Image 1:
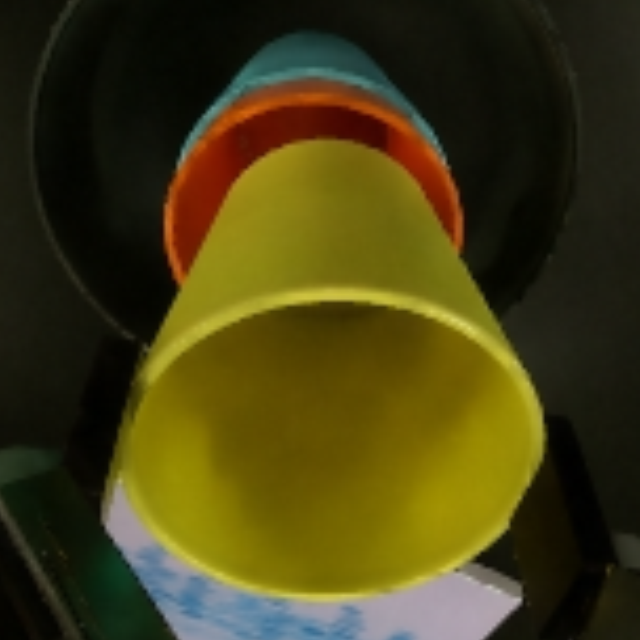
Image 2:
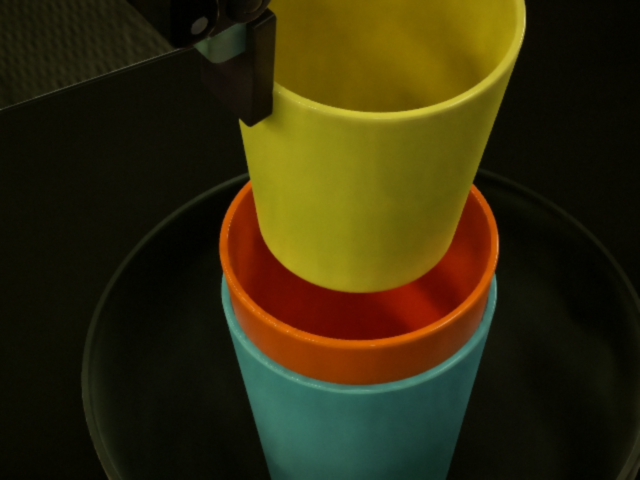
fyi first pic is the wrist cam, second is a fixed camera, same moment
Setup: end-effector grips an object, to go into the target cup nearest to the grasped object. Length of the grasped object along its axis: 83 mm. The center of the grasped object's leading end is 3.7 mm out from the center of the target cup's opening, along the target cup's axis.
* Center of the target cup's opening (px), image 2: [359, 239]
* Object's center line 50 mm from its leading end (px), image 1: [330, 355]
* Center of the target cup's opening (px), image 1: [315, 240]

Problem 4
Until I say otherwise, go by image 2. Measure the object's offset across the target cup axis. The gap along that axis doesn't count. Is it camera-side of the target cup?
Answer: No.

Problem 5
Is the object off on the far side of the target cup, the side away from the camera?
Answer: Yes

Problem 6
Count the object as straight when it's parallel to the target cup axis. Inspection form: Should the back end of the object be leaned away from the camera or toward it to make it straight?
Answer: The back end should be leaned 2.3° away from the camera.

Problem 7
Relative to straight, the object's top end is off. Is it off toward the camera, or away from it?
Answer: toward
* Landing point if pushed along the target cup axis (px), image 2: [356, 228]
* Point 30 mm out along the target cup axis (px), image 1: [316, 299]
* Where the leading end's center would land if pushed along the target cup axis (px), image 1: [326, 229]
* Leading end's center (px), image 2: [356, 219]
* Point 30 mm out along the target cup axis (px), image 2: [359, 164]
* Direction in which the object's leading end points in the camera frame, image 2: [-0.04, 0.64, 0.76]
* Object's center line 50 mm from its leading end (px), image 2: [366, 96]
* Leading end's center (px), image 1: [326, 235]
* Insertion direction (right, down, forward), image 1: [-0.08, -0.54, 0.84]

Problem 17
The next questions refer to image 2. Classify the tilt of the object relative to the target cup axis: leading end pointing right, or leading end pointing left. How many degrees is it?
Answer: Left, 2.7°

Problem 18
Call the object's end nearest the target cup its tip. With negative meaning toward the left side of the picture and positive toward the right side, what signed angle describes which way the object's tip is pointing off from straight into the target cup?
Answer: -2.7°
